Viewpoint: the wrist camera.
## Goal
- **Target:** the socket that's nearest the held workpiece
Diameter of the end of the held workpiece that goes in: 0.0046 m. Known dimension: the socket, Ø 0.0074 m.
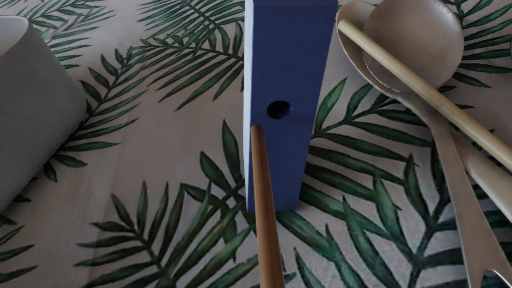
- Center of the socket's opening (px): [279, 110]
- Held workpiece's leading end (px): [256, 127]
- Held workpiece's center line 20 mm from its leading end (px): [262, 182]
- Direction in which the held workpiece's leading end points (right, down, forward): [-0.07, -0.74, 0.67]
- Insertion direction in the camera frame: [-0.07, -0.73, 0.68]
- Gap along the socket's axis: 0.003 m
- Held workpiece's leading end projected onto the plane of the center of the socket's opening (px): [255, 119]

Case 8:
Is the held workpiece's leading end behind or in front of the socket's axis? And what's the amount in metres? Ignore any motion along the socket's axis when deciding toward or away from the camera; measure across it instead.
0.002 m behind

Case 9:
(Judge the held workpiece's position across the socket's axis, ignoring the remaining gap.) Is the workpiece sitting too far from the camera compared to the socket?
Yes

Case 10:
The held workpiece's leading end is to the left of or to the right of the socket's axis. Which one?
Left
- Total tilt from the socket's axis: 0 degrees
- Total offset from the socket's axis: 0.007 m
